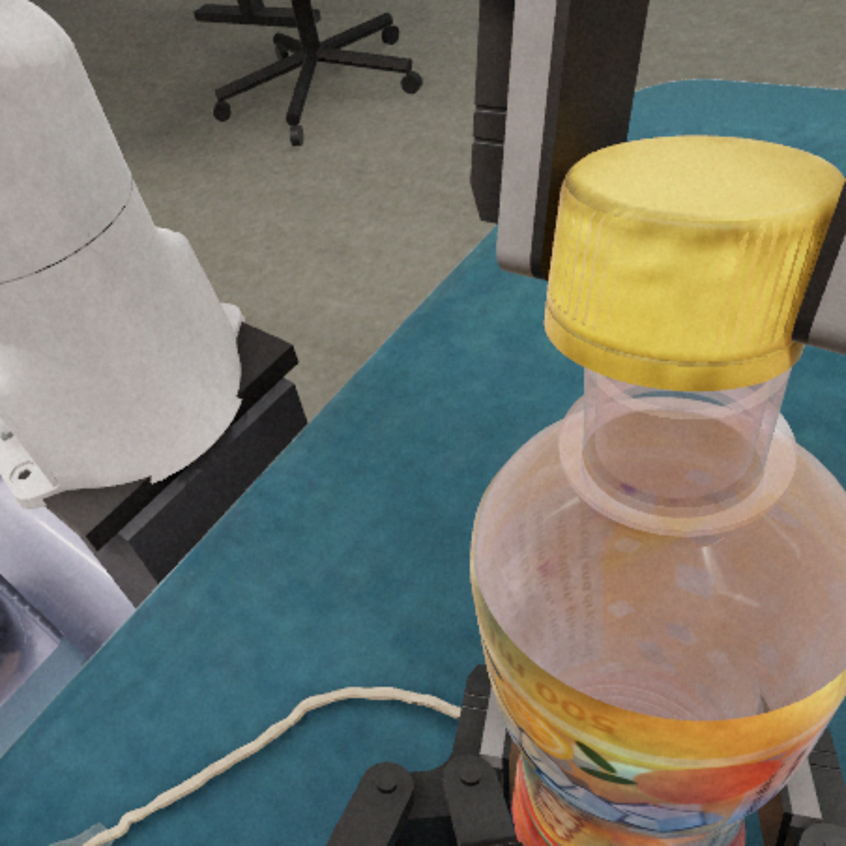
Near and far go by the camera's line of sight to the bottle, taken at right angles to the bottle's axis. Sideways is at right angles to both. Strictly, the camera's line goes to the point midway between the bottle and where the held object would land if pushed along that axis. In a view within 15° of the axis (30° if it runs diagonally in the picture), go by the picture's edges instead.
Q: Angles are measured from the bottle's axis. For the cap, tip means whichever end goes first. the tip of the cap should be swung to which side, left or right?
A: right
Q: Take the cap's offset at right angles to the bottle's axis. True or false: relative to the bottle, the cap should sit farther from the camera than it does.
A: True
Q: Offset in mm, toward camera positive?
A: 1.9 mm
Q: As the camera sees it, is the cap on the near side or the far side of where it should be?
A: the near side
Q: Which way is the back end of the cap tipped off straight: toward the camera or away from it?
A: The back end is tipped away from the camera.
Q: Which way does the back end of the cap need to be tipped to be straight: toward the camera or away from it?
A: The back end needs to be tipped toward the camera.
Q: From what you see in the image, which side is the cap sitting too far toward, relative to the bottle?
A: The left
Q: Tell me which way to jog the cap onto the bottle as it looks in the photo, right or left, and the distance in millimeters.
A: Right, 2.4 millimeters
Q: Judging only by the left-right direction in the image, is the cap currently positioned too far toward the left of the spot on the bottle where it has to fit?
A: Yes
